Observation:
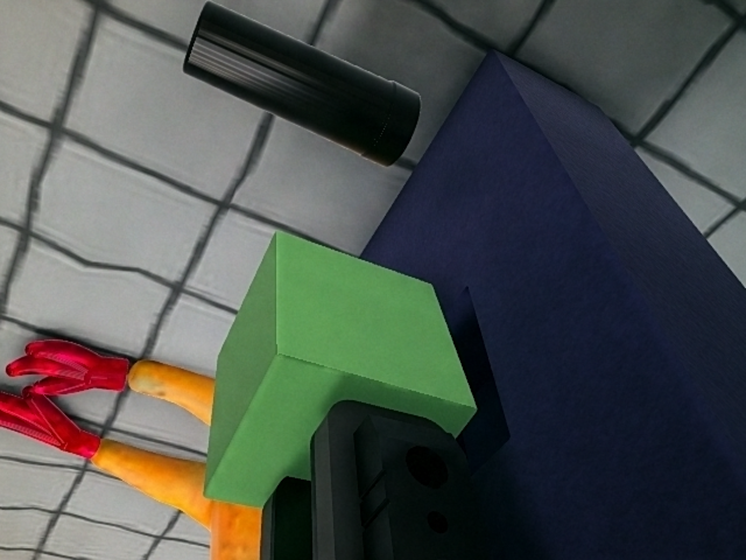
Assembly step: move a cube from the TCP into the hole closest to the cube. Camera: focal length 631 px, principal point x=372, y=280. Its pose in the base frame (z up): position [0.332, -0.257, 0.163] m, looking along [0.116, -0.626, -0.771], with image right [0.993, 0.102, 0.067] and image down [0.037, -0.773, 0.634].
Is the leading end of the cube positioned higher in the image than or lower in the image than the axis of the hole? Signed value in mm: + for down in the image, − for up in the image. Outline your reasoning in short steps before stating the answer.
Leading end at x=410, y=401, hole at x=435, y=409
Gap along the axis ≈ 5.6 mm
Pushed straight in, it lands at x=434, y=408
Its miss has a component of 0.9 px up in the image
Scale that way ≈ 4.98 px/mm
Offset = 0.9 / 4.98 = 0.2 mm
Final answer: -0.2

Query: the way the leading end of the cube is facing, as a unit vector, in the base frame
[0.93, -0.36, -0.02]

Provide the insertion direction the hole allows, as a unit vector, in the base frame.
[0.93, -0.37, 0.00]

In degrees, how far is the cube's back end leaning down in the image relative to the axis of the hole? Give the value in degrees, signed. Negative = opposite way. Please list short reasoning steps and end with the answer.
Leading end at x=410, y=401
30 mm back along its center line: x=269, y=363
If it were straight, that would be at x=270, y=359
The difference has a component of 3.7 px down in the image
At about 5.49 px/mm, that's 3.7 / 5.49 = 0.7 mm
Its back end leans asin(0.7 / 30) = 1° that way, so its leading end points up in the image
Final answer: 1

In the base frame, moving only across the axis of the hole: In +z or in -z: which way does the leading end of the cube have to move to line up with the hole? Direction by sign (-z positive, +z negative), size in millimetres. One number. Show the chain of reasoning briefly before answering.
Move down in the image ≈ 0.2 mm, along [-0.26, -0.66, 0.71]
Move away from the camera ≈ -0.7 mm, along [-0.26, -0.66, -0.71]
z: 0.2 × 0.71 + -0.7 × -0.71 = 0.6 mm
Final answer: -0.6

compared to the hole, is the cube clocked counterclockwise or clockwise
counterclockwise

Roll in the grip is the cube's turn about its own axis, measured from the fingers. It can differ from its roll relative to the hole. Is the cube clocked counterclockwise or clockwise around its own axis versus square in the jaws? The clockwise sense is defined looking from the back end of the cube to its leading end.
counterclockwise

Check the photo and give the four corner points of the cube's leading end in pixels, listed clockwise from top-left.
x=433, y=283, x=479, y=409, x=385, y=533, x=362, y=395

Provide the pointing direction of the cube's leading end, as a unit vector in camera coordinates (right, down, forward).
[0.89, 0.30, 0.35]

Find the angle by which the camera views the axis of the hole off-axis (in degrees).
61°

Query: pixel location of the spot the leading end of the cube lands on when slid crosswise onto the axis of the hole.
x=411, y=402
